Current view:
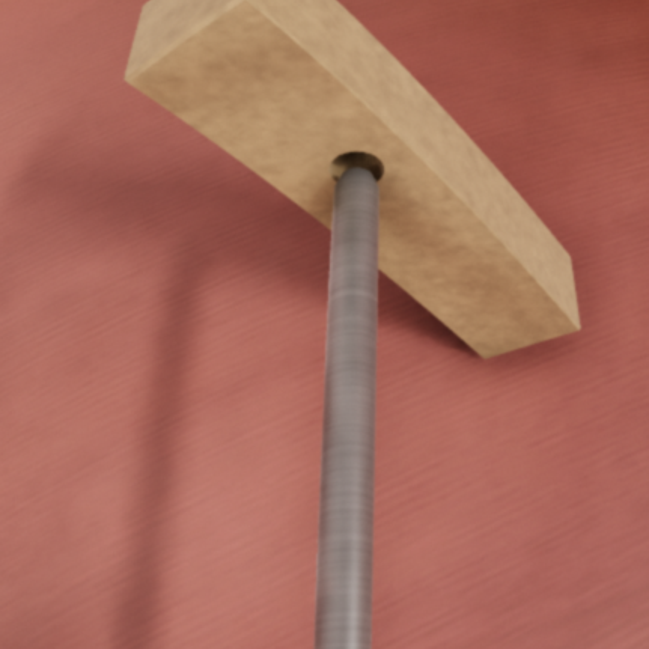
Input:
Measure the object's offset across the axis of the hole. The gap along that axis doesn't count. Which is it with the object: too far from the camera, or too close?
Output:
Too far from the camera, 1.7 mm.
